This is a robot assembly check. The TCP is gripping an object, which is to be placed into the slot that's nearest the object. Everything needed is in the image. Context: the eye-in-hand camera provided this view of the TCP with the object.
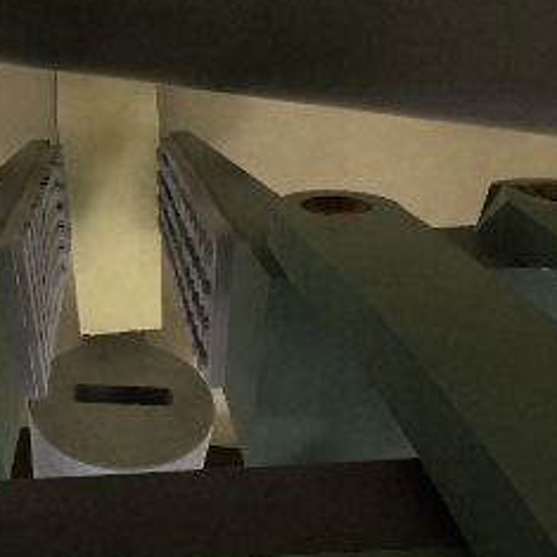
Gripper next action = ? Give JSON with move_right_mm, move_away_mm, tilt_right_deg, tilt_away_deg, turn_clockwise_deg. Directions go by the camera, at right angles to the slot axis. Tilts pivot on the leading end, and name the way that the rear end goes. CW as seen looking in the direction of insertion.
{"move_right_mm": 1.7, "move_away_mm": -16.8, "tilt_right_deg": 7, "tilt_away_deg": -6, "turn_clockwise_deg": 7}
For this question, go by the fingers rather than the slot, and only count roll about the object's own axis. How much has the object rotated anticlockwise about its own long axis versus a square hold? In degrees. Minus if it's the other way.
5
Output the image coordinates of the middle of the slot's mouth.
[122, 394]
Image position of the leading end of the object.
[121, 330]
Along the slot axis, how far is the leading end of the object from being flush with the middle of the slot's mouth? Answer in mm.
8.5 mm
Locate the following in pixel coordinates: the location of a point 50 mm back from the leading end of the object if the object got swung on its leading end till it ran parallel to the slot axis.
[134, 142]
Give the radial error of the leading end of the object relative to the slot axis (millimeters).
16.8 mm
